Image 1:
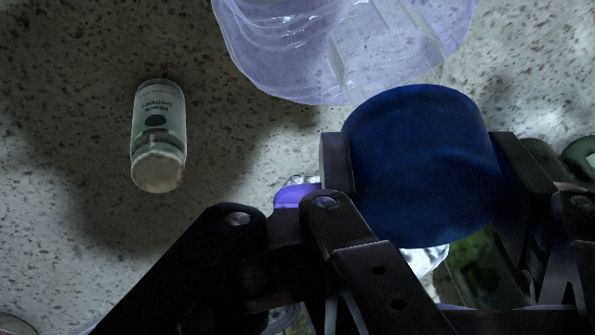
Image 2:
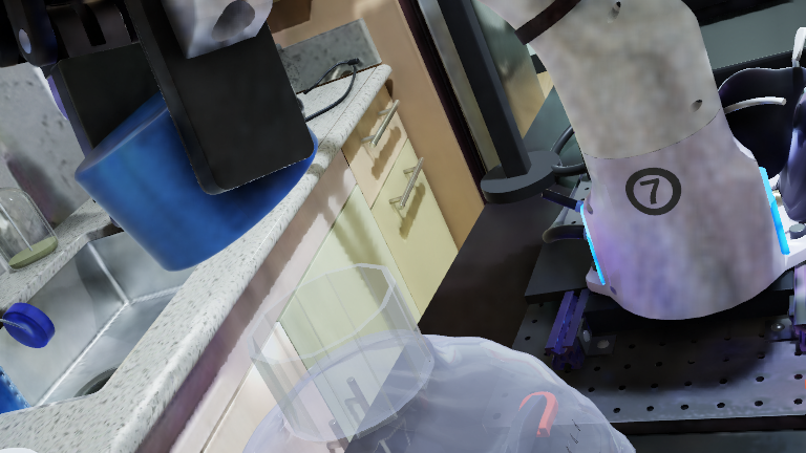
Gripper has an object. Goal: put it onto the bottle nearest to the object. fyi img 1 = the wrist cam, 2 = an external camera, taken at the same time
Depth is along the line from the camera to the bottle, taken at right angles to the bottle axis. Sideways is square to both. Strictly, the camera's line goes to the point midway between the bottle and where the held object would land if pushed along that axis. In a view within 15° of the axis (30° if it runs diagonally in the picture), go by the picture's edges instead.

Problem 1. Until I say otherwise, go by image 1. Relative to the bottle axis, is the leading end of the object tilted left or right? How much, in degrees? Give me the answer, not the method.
right, 12 degrees
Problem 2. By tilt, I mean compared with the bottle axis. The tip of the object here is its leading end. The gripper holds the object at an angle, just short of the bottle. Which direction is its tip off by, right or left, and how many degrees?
Right, 12 degrees
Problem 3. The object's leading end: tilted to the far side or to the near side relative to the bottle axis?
near side
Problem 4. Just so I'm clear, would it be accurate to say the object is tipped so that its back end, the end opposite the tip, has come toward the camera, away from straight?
No
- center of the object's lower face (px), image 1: [409, 134]
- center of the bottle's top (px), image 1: [395, 76]
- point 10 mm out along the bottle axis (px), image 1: [404, 93]
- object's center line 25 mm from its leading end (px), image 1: [424, 204]
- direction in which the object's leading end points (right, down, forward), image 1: [-0.04, -0.78, 0.63]
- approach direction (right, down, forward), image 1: [-0.17, -0.64, 0.75]
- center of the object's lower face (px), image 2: [242, 203]
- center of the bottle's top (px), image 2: [319, 310]
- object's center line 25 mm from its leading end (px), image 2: [160, 111]
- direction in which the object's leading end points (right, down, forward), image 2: [0.58, 0.72, 0.39]
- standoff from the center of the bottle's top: 29 mm
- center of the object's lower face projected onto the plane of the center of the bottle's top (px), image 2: [302, 312]
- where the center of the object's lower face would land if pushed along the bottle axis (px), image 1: [381, 81]
